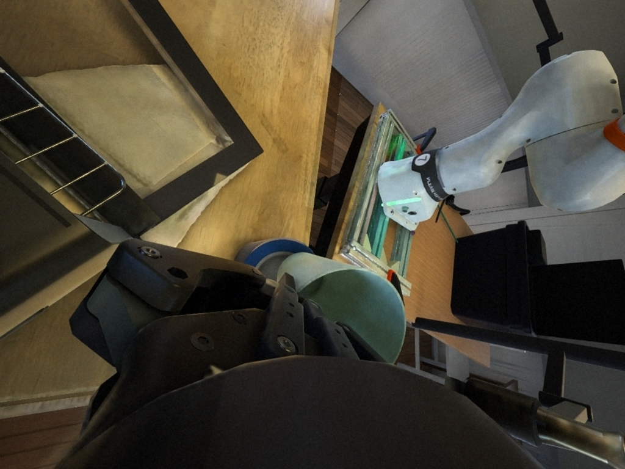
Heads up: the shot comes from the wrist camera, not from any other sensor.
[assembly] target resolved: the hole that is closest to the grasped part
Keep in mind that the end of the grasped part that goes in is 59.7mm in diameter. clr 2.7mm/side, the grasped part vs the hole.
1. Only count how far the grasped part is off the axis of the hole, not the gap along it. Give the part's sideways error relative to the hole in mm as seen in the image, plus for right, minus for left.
+22.2 mm
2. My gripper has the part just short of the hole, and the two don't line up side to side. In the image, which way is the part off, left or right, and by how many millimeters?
Right, 22.2 mm
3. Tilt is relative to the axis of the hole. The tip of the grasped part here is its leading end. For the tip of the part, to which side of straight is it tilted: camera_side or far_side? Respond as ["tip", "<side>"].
["tip", "camera_side"]
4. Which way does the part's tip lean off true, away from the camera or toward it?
Toward
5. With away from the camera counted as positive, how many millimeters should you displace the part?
5.7 mm
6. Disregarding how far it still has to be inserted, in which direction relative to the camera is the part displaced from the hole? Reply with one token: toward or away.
toward
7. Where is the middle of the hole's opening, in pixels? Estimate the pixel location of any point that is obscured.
[282, 281]
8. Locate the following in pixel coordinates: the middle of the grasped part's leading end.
[300, 275]
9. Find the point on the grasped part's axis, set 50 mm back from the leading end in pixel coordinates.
[312, 290]
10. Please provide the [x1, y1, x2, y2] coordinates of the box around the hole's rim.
[254, 254, 309, 307]
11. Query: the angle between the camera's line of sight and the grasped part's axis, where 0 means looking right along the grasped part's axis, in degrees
21°
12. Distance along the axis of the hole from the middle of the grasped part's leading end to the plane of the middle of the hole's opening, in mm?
Unclear at this size: probably 0 to 21 mm. A closer look would settle it.
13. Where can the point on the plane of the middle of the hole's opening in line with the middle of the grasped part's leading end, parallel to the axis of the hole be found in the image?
[300, 274]
